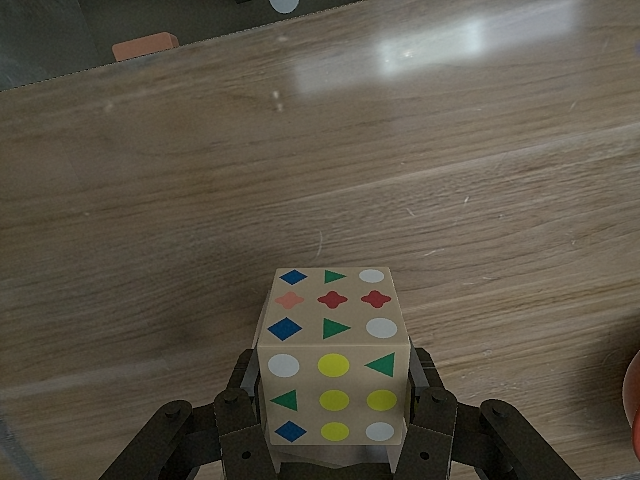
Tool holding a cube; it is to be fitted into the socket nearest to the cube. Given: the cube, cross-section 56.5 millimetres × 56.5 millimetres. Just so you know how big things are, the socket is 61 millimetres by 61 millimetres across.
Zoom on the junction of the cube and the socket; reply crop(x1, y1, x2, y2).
crop(120, 170, 430, 480)
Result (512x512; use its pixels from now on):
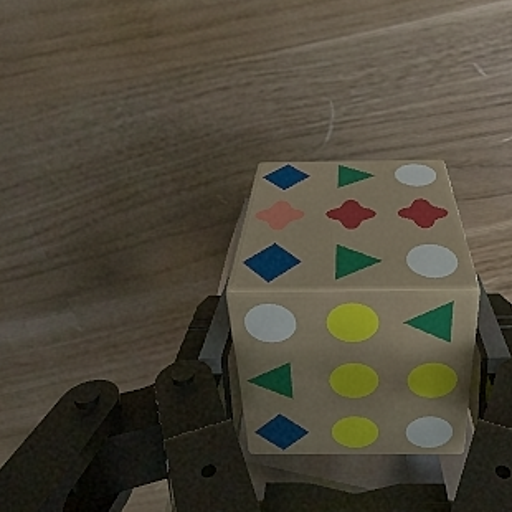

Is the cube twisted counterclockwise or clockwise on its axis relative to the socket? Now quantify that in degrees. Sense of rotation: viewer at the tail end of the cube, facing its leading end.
clockwise, 2°

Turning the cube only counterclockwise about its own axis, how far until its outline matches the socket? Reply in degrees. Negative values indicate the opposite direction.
+2

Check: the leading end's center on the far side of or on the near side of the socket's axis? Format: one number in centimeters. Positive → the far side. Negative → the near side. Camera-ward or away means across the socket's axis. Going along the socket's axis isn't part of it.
-0.4

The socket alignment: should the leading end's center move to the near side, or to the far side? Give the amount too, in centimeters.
far side, 0.4 cm

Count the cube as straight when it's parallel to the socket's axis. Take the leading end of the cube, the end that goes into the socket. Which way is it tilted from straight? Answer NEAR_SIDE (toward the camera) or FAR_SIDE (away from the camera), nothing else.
FAR_SIDE

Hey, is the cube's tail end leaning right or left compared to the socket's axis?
left

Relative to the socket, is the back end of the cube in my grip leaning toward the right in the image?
No
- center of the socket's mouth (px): [341, 394]
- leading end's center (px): [354, 367]
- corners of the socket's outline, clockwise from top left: [257, 307], [415, 348], [449, 506], [236, 459]
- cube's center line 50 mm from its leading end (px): [351, 234]
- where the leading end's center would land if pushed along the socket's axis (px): [338, 403]
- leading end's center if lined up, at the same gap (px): [356, 359]
